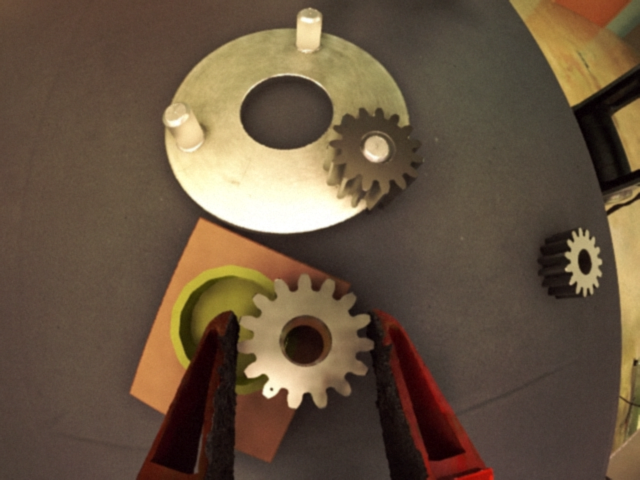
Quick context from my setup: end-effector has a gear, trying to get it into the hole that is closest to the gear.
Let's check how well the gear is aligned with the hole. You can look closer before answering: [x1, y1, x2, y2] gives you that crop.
[160, 110, 530, 480]
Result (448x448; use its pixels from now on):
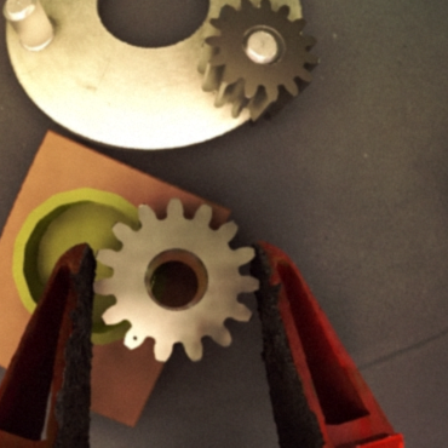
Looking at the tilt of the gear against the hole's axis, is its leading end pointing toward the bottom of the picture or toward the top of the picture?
down
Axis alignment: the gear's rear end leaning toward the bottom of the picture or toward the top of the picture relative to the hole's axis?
up
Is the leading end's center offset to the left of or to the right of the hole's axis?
right
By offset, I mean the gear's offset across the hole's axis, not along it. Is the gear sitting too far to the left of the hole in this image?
No
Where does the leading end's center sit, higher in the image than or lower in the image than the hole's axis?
lower
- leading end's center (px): (174, 284)
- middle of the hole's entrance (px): (86, 268)
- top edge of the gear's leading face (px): (173, 218)
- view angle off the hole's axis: 13.7°
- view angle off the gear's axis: 2.9°
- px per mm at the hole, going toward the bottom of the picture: 2.9
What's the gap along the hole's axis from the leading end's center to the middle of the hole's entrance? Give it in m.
Hard to tell when looking along the axis: roughly 0.0000 to 0.0140 m. A look from the side would help.
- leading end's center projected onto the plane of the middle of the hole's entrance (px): (173, 281)
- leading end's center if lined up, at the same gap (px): (81, 270)
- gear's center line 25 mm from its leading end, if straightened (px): (176, 299)
